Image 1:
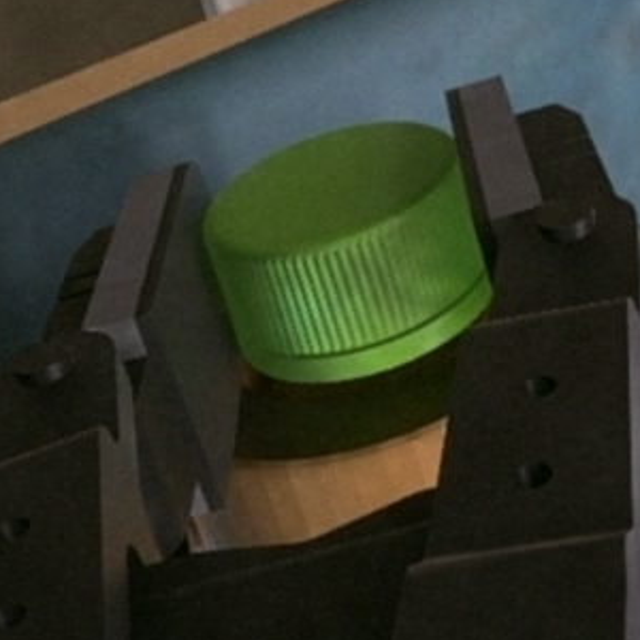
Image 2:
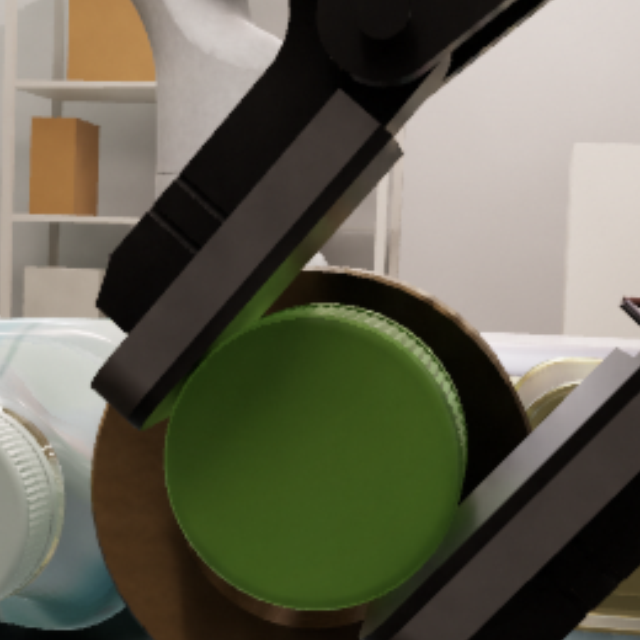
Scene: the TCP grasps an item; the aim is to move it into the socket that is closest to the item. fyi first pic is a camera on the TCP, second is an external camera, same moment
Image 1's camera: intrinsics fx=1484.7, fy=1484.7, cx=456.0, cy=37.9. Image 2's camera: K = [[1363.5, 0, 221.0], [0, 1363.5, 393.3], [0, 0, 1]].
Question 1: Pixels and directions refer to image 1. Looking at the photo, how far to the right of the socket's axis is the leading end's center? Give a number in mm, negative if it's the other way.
+1.8
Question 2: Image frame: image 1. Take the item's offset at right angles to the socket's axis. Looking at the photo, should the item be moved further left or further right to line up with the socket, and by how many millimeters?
Further left, 1.8 mm
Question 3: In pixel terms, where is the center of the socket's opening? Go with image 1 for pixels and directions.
[360, 320]
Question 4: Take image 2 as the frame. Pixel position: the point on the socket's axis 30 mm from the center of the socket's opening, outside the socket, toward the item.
[273, 546]
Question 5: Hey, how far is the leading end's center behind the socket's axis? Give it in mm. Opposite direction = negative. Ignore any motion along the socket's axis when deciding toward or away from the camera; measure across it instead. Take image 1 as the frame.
-6.7
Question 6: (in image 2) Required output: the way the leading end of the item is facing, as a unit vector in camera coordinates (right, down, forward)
[0.17, -0.10, 0.98]
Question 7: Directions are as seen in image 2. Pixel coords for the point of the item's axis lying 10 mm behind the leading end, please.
[315, 456]
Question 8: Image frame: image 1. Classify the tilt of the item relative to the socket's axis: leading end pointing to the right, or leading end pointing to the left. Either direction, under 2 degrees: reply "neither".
neither
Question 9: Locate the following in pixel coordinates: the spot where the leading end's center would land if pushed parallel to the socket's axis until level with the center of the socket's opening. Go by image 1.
[383, 343]
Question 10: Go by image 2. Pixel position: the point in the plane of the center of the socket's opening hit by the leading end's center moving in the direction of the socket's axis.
[330, 436]
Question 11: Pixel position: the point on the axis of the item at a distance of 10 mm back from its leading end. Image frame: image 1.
[345, 225]
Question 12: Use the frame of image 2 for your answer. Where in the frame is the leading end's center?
[325, 443]
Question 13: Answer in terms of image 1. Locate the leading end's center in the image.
[370, 302]
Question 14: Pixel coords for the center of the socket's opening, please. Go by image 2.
[309, 494]
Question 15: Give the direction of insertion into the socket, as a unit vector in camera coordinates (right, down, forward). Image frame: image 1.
[0.25, 0.90, 0.35]
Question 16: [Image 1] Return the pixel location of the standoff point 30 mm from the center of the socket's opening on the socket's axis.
[286, 93]
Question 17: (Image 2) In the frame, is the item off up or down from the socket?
up
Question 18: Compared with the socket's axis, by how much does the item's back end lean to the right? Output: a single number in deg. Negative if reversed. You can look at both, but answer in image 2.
0
